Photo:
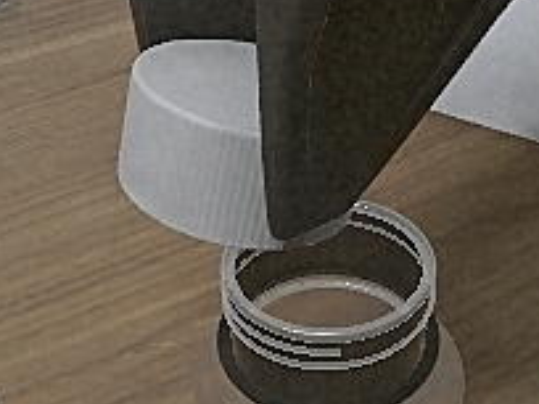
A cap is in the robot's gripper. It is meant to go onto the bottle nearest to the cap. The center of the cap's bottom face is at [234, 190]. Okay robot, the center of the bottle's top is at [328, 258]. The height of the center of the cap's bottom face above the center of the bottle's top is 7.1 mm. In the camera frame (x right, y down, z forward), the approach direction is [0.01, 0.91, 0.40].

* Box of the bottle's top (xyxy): [220, 194, 436, 336]
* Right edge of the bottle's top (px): [435, 250]
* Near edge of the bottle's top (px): [337, 336]
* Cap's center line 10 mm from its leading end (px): [245, 133]
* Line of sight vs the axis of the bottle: 48.4°
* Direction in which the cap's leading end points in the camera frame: [-0.21, 0.94, 0.25]
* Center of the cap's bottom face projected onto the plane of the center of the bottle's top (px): [237, 225]
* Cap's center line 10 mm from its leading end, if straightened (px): [229, 136]
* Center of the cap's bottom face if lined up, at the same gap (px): [328, 222]
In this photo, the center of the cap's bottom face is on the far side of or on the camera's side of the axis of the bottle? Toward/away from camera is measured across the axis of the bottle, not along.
Far side
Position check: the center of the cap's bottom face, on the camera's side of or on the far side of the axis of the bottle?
Far side
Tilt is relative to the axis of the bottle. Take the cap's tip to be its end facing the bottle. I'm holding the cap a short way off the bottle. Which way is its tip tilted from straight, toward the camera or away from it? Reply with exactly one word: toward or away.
toward
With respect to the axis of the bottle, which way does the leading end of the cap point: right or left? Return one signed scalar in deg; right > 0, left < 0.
-13.4
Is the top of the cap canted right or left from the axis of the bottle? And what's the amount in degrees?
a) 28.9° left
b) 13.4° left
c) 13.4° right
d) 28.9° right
c
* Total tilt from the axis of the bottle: 15.6°
